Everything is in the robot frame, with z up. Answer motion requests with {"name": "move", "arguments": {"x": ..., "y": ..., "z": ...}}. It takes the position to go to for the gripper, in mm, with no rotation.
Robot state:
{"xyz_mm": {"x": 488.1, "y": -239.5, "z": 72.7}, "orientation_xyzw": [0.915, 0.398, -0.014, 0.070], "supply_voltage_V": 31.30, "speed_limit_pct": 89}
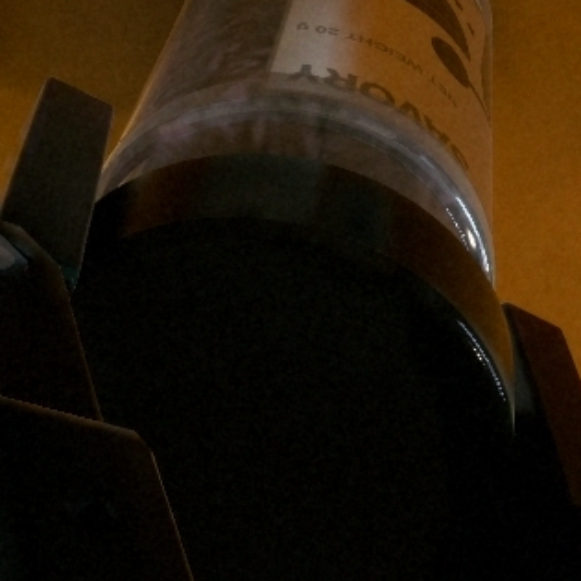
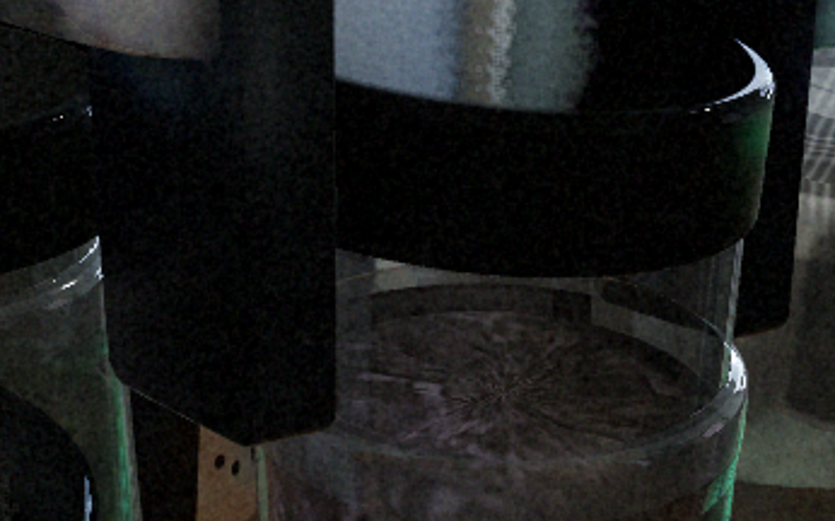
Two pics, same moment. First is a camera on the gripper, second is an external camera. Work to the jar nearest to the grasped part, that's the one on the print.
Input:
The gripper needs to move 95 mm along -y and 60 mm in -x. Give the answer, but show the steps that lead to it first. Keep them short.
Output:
Now at {"x": 488.1, "y": -239.5, "z": 72.7}
Move by {"x": -60.0, "y": -95.0, "z": 0.0}
x: 488.1 - 60.0 = 428.1
y: -239.5 - 95.0 = -334.5
z: 72.7 + 0.0 = 72.7
Answer: {"name": "move", "arguments": {"x": 428.1, "y": -334.5, "z": 72.7}}
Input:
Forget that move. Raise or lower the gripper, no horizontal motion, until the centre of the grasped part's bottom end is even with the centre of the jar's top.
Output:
{"name": "move", "arguments": {"x": 488.1, "y": -239.5, "z": 57.8}}
